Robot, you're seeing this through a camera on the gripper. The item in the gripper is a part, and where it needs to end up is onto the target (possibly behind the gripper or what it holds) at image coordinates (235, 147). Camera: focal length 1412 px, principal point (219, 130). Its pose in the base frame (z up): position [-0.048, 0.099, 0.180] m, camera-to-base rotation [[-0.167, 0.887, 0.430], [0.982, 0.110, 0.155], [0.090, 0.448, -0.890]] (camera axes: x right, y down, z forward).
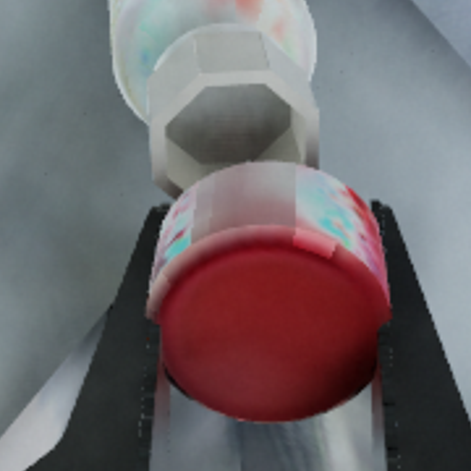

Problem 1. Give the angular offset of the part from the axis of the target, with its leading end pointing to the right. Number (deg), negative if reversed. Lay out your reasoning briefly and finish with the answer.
Leading end at (270, 256)
10 mm back along its center line: (268, 317)
If it were straight, that would be at (283, 312)
The difference has a component of 15.7 px to the left
At about 10.69 px/mm, that's 15.7 / 10.69 = 1.5 mm
Its tail end leans asin(1.5 / 10) = 9° that way, so its leading end points to the right
=> 9
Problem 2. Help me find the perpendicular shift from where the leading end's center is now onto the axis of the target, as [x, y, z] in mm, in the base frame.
[-9.4, -4.8, 0.0]
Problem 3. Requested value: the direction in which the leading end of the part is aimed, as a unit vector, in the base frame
[-0.07, 0.13, -0.99]
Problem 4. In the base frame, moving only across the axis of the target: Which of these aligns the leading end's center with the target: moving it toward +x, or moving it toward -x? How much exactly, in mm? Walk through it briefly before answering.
Move to the right ≈ -1.1 mm, along [-0.36, 0.93, 0.00]
Move away from the viewer ≈ -10.5 mm, along [0.93, 0.36, 0.00]
x: -1.1 × -0.36 + -10.5 × 0.93 = -9.4 mm
=> -x, 9.4 mm
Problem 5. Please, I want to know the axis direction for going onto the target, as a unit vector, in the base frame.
[0.00, 0.00, -1.00]
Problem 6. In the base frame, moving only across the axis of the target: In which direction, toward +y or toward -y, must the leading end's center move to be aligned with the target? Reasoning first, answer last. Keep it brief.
Move to the right ≈ -1.1 mm, along [-0.36, 0.93, 0.00]
Move away from the viewer ≈ -10.5 mm, along [0.93, 0.36, 0.00]
y: -1.1 × 0.93 + -10.5 × 0.36 = -4.8 mm
=> -y
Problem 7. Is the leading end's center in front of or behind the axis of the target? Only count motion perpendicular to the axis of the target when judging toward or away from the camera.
behind
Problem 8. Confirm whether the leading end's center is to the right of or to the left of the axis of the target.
right
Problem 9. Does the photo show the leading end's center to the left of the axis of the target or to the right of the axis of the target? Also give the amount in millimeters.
right, 1.1 mm
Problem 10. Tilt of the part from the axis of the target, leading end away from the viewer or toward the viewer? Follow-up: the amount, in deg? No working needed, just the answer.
toward, 1°
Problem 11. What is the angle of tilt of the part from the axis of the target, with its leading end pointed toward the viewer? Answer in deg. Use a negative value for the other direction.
1
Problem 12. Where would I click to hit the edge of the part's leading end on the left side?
(159, 272)
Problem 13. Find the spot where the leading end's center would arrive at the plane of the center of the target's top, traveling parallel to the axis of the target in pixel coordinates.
(265, 233)
